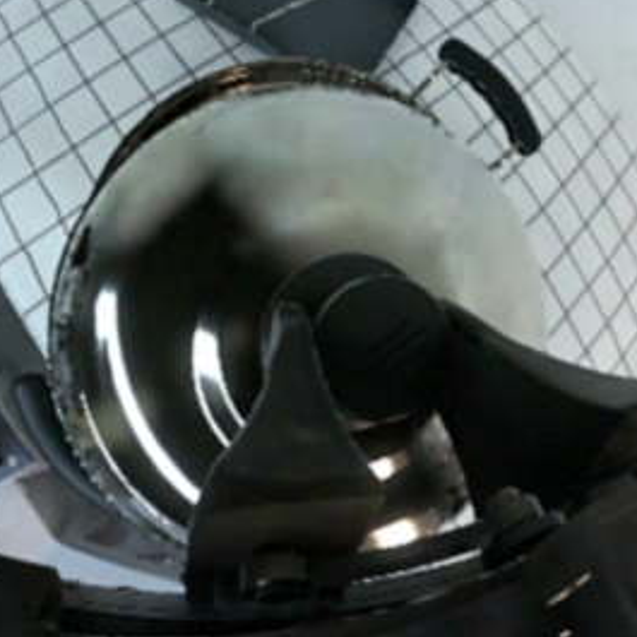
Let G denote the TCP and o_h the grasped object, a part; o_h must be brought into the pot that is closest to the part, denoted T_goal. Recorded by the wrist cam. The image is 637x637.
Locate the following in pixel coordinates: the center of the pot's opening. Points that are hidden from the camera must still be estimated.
(304, 266)
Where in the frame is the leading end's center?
(317, 337)
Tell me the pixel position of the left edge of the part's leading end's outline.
(47, 332)
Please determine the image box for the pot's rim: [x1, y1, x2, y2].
[82, 63, 497, 481]
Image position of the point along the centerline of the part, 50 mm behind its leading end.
(356, 345)
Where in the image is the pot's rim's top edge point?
(293, 62)
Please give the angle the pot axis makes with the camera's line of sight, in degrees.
11°
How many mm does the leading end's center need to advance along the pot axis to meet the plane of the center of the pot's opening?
Hard to tell from nearly end-on: roughly 22 to 46 mm. A side view would help.
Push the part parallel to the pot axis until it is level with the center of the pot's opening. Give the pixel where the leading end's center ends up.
(300, 330)
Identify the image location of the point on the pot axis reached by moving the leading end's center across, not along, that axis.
(321, 259)
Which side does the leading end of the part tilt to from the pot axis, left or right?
left
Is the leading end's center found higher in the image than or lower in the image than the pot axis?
lower
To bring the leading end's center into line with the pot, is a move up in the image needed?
yes
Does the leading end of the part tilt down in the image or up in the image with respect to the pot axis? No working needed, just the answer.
down
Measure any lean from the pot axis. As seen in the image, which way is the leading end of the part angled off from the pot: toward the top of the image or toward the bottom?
bottom
